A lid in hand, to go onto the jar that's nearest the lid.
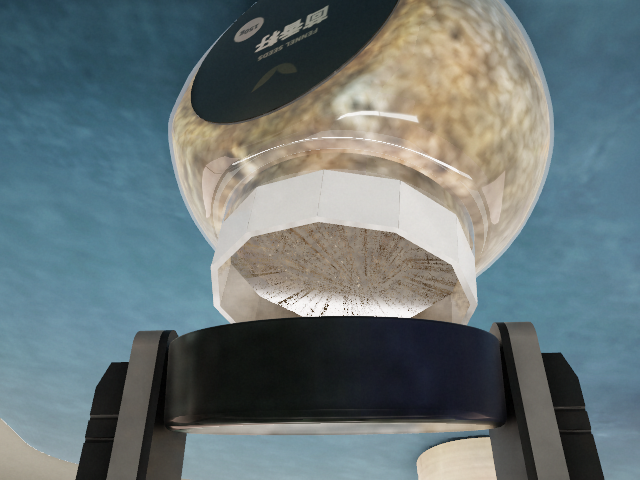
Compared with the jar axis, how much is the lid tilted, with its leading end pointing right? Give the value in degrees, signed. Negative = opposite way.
-7

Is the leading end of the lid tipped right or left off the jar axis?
Left

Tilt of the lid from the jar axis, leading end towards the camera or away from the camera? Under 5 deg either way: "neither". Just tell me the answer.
Towards

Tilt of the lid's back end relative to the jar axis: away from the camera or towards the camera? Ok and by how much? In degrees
20 deg away

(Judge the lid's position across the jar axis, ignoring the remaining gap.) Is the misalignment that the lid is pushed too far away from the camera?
No

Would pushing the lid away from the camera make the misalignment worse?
No
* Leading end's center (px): [333, 349]
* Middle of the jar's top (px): [340, 305]
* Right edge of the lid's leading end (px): [493, 347]
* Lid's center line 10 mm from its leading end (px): [334, 401]
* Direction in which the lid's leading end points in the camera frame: [-0.01, -0.94, 0.33]
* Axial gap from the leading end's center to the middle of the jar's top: 12.0 mm
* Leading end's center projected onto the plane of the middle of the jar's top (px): [338, 298]
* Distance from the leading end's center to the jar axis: 2.5 mm
